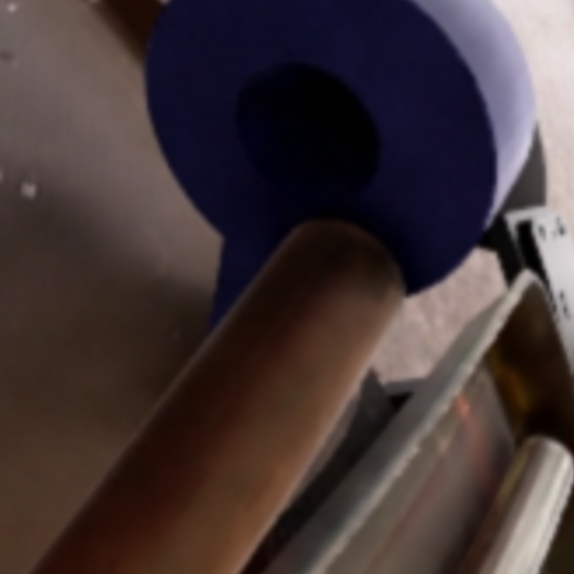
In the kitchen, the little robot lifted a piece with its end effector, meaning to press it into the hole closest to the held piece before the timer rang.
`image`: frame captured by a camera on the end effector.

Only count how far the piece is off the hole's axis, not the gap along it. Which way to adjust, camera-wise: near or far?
Near.
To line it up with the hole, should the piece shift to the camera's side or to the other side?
the camera's side
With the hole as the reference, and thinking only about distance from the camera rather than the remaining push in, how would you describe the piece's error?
Further from the camera than the target
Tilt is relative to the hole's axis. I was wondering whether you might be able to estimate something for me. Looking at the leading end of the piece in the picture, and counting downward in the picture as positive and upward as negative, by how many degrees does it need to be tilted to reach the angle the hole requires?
+5°
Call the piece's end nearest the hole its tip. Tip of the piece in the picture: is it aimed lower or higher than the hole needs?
higher
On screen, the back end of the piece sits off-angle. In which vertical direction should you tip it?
Up
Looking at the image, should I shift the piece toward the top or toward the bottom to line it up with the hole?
Shift it toward the top of the image.
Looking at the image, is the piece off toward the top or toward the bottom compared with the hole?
It's off toward the bottom of the image.
